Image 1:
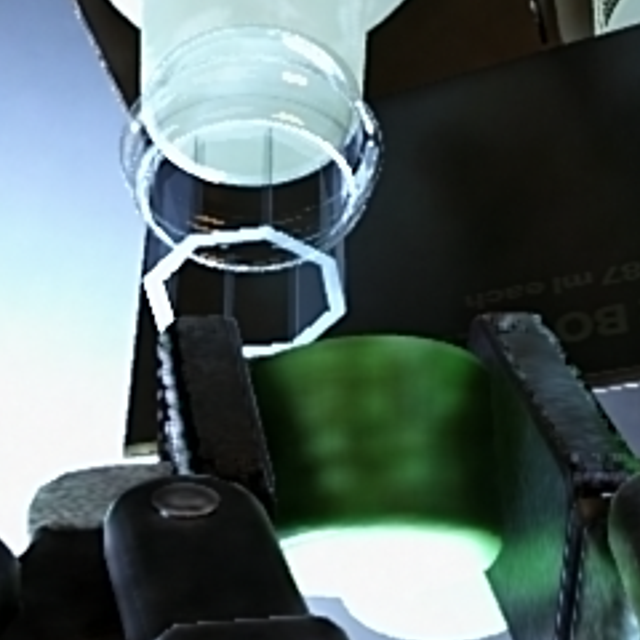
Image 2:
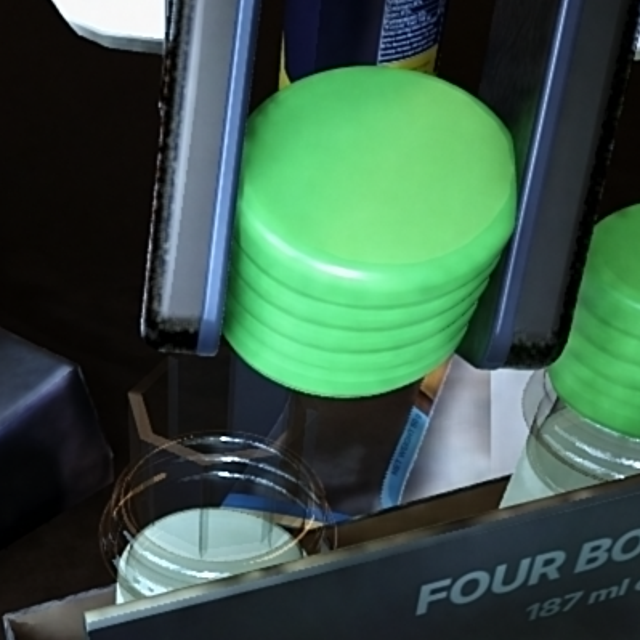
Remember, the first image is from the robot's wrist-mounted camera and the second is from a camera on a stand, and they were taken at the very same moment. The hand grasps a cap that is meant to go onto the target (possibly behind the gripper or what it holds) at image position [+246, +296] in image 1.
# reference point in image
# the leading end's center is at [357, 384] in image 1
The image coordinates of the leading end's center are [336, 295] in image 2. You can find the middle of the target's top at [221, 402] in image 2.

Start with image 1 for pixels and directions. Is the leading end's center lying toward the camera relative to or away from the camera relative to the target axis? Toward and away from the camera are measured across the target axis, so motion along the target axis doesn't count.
Toward
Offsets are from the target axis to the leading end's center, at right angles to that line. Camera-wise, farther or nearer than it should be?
Nearer
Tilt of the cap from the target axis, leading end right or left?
Left
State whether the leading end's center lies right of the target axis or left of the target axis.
Right
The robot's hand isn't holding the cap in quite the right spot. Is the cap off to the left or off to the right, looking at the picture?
It's off to the right.
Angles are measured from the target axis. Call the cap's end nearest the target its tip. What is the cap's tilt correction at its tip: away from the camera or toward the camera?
The tip needs 17° away from the camera.
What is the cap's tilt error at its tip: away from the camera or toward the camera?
The tip is off by 17° toward the camera.
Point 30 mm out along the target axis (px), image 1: [240, 548]
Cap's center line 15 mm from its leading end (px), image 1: [368, 536]
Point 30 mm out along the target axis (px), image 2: [234, 137]
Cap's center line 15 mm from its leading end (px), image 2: [370, 185]
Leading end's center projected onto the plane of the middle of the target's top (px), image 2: [323, 391]
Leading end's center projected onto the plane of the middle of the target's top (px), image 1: [355, 289]
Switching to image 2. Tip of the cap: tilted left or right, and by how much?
Left by 6°
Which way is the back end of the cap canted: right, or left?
It's canted right.
